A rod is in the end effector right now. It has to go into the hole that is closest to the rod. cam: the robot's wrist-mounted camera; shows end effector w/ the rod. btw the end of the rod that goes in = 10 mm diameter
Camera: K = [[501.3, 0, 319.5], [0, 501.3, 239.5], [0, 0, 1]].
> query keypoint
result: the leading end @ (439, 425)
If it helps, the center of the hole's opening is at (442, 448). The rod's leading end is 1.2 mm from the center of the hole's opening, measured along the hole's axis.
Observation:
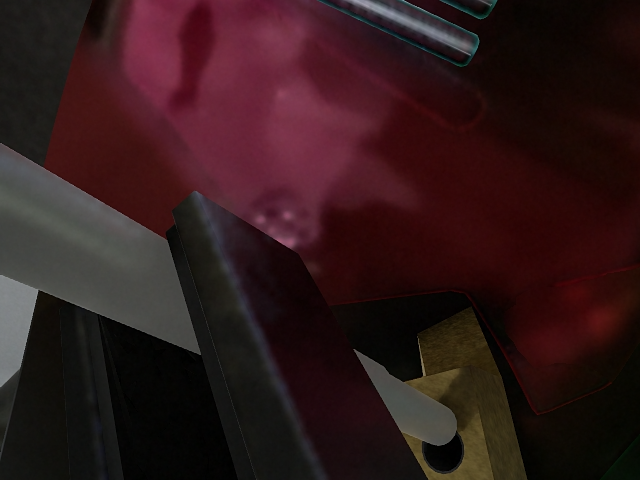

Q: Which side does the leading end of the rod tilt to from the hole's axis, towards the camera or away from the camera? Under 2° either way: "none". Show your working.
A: Leading end at (439, 425)
50 mm back along its center line: (332, 372)
If it were straight, that would be at (313, 397)
The difference has a component of 13.0 px towards the camera
At about 4.14 px/mm, that's 13.0 / 4.14 = 3.1 mm
Its back end leans asin(3.1 / 50) = 4° that way, so its leading end points away from the camera
So: Away
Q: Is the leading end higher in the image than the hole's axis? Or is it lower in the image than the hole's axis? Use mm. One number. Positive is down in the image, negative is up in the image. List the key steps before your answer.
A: Leading end at (439, 425), hole at (442, 448)
Gap along the axis ≈ 1.2 mm
Pushed straight in, it lands at (441, 425)
Its miss has a component of 22.1 px up in the image
Scale that way ≈ 4.19 px/mm
Offset = 22.1 / 4.19 = 5.3 mm
So: -5.3
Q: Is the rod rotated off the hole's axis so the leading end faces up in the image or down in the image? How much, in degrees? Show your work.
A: Leading end at (439, 425)
50 mm back along its center line: (332, 372)
If it were straight, that would be at (313, 397)
The difference has a component of 27.2 px up in the image
At about 5.61 px/mm, that's 27.2 / 5.61 = 4.8 mm
Its back end leans asin(4.8 / 50) = 6° that way, so its leading end points down in the image
So: 6° down
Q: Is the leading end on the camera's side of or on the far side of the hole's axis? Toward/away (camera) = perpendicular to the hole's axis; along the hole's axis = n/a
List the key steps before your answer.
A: Leading end at (439, 425), hole at (442, 448)
Gap along the axis ≈ 1.2 mm
Pushed straight in, it lands at (441, 425)
Its miss has a component of 2.7 px away from the camera
Scale that way ≈ 3.67 px/mm
Offset = 2.7 / 3.67 = 0.7 mm
So: Far side
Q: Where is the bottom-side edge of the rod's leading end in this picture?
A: (436, 446)
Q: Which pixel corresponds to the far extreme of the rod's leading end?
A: (421, 422)
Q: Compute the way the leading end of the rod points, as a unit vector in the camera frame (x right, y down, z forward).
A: [0.56, 0.45, 0.69]
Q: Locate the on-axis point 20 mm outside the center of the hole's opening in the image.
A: (400, 441)
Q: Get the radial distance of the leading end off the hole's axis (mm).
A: 5.3
